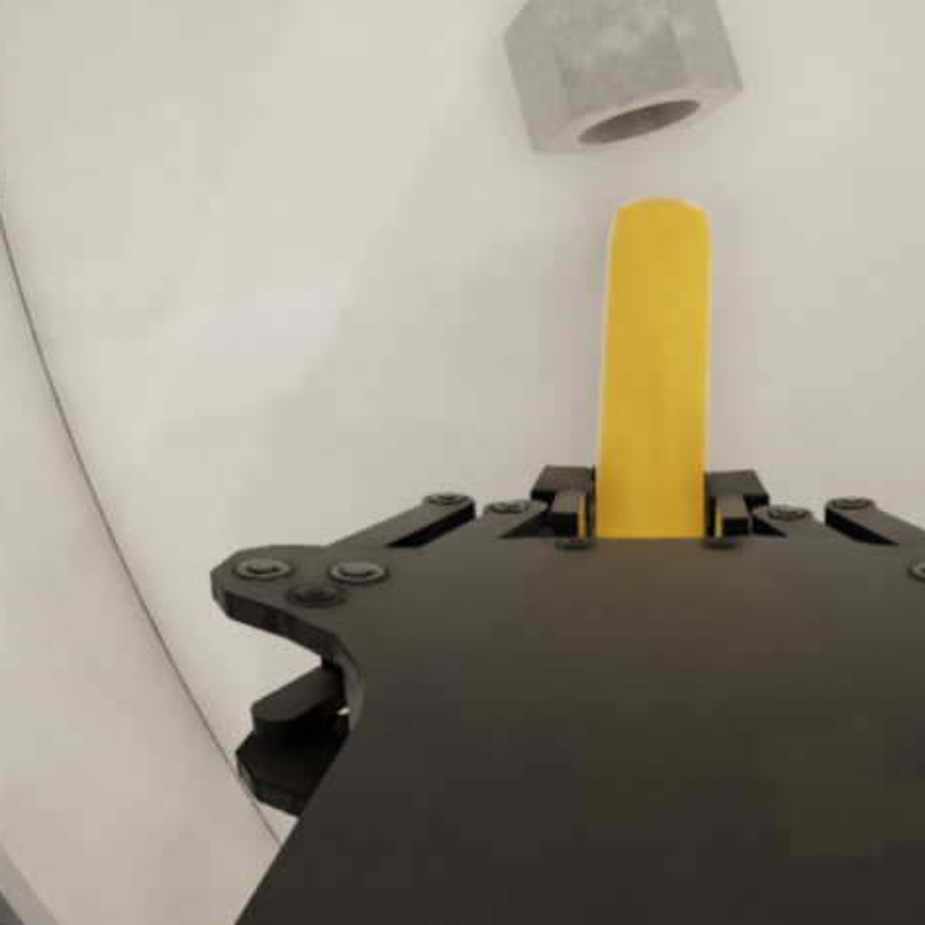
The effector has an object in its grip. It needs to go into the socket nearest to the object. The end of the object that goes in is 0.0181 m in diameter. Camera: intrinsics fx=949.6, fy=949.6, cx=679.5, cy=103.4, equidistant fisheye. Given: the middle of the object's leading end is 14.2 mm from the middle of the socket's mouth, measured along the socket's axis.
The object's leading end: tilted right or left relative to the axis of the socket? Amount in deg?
Right, 19°
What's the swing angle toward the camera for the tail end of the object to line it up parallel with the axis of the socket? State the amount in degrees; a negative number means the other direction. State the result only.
-1
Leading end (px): (661, 200)
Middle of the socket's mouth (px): (639, 122)
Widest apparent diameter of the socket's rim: 128 px
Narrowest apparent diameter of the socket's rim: 26 px
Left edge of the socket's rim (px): (577, 141)
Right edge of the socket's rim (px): (700, 104)
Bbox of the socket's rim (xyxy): [577, 99, 699, 144]
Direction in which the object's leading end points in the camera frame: [0.03, -0.97, 0.24]
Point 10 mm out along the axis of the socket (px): (655, 176)
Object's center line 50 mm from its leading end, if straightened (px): (744, 475)
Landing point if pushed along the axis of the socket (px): (638, 123)
